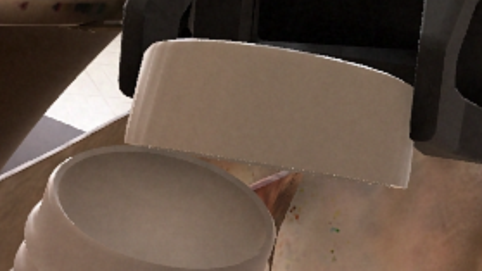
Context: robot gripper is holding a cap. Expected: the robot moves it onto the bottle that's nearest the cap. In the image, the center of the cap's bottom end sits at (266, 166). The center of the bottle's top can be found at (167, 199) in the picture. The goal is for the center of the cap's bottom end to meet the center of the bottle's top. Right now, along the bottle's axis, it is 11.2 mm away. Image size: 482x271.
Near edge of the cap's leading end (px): (266, 163)
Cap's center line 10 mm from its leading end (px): (279, 97)
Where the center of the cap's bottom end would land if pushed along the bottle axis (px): (242, 235)
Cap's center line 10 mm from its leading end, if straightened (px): (288, 102)
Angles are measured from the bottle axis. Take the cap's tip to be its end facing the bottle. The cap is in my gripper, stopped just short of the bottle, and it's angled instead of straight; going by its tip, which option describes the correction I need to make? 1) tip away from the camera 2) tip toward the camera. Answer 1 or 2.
1
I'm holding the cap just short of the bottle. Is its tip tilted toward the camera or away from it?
Toward the camera.
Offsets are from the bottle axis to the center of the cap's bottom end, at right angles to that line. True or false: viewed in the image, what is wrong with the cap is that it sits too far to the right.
True
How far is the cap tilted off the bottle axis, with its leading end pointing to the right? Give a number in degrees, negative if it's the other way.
8
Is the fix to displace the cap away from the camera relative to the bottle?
Yes
